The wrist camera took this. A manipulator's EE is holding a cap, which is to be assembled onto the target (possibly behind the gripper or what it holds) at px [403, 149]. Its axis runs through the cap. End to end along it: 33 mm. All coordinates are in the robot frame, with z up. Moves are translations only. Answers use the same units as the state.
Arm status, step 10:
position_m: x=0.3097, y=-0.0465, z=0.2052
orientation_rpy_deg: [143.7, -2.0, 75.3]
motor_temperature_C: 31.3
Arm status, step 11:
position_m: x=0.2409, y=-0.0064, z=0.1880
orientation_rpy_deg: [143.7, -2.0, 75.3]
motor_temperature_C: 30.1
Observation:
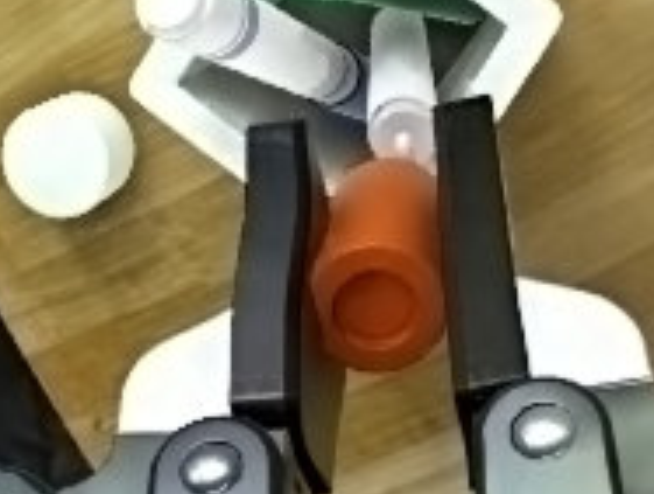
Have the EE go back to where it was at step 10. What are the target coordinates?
x=0.3097, y=-0.0465, z=0.2052
